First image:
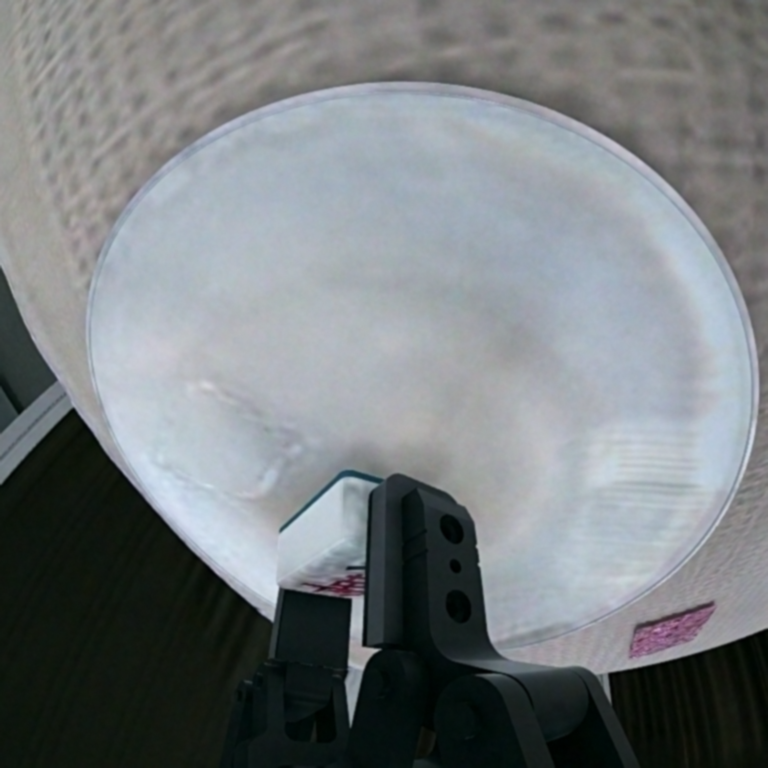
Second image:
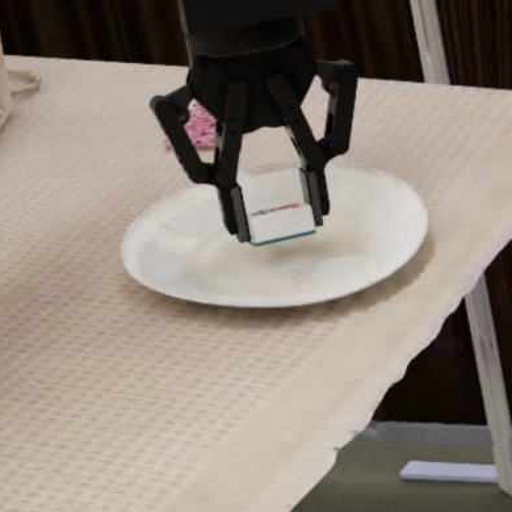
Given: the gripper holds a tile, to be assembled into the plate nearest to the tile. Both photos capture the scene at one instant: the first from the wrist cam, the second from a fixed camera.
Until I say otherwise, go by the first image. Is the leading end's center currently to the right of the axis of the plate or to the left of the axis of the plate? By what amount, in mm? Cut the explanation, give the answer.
1.3 mm left
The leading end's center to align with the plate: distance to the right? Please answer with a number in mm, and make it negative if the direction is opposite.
1.3
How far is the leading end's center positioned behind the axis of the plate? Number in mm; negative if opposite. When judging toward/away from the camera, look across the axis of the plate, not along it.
1.4
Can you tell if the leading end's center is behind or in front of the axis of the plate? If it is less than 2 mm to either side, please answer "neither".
neither
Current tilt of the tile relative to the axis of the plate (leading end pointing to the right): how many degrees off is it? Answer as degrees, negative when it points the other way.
-16
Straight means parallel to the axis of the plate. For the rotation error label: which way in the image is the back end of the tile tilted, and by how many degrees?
Right, 16°
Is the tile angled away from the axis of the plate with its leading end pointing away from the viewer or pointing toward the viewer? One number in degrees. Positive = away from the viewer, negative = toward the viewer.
-6
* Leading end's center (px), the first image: (359, 515)
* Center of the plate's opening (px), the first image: (368, 500)
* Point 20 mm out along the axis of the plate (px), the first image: (351, 559)
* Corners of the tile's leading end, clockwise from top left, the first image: (276, 529), (346, 463), (453, 495), (367, 549)
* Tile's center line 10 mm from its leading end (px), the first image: (360, 548)
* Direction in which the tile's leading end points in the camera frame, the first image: [-0.07, -0.69, 0.72]
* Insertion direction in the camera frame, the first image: [0.19, -0.57, 0.80]
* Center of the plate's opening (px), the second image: (279, 245)
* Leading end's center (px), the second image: (281, 237)
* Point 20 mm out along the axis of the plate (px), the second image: (275, 217)
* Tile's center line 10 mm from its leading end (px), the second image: (278, 222)
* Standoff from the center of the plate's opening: 5.3 mm
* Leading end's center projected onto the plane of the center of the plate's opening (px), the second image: (282, 244)
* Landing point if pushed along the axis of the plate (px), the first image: (363, 501)
